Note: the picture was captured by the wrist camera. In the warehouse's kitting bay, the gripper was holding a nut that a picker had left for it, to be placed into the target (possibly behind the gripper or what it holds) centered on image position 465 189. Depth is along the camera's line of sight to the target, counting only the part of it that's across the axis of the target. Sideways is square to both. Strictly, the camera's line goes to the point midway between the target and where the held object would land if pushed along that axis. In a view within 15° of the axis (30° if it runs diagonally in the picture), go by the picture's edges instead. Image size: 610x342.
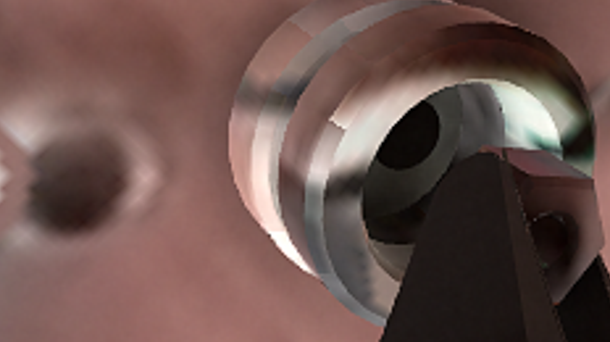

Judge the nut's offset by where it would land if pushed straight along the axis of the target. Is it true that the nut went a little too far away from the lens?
No
